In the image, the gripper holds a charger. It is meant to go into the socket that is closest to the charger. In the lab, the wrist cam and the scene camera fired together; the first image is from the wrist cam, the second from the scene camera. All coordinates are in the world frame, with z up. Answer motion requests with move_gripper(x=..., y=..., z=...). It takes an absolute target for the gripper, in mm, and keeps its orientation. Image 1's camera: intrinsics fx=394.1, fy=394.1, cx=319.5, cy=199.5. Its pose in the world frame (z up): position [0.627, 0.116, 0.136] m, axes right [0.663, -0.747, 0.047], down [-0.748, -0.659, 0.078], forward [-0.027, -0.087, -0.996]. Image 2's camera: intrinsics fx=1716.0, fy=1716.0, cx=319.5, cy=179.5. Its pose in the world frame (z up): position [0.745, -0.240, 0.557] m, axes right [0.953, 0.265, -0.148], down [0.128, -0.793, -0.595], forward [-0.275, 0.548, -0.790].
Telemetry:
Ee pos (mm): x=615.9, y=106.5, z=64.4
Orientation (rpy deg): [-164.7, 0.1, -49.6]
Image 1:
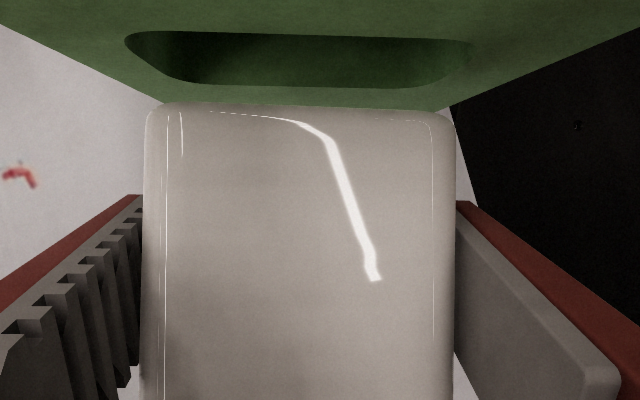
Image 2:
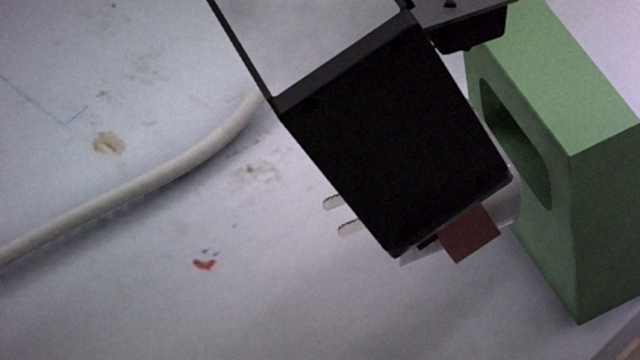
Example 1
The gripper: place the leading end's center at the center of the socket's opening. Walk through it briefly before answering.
Now at x=615.9, y=106.5, z=64.4
Move by x=6.9, y=5.9, z=0.7
x: 615.9 + 6.9 = 622.8
y: 106.5 + 5.9 = 112.4
z: 64.4 + 0.7 = 65.1
=> move_gripper(x=622.8, y=112.4, z=65.1)
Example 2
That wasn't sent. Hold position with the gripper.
move_gripper(x=615.9, y=106.5, z=64.4)
